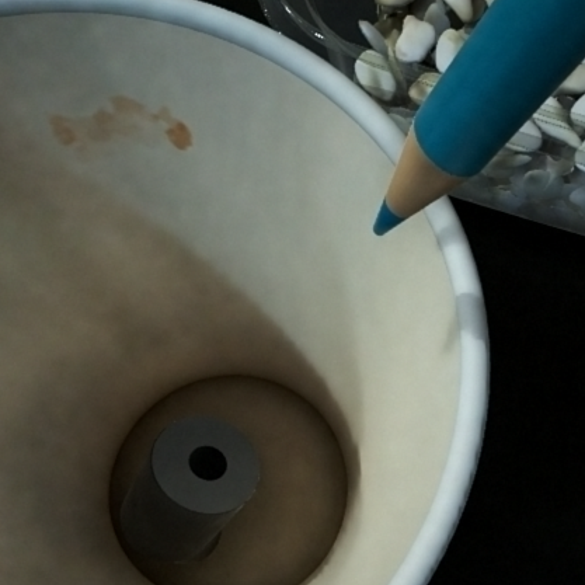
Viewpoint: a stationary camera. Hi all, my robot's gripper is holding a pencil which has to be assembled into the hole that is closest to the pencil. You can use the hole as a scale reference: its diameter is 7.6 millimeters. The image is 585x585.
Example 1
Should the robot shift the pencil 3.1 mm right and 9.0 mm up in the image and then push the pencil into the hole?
Not yet. Swing the pencil's rear end 3° right and 13° up in the image, pivoting on its leading end. Then make that move, and slide it straight in.

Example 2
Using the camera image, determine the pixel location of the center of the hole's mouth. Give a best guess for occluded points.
x=208, y=463

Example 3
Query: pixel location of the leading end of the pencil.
x=377, y=231

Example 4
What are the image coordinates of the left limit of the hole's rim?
x=188, y=458

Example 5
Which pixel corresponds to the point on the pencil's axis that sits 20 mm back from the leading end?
x=491, y=89

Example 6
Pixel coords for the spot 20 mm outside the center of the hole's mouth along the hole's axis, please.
x=241, y=416
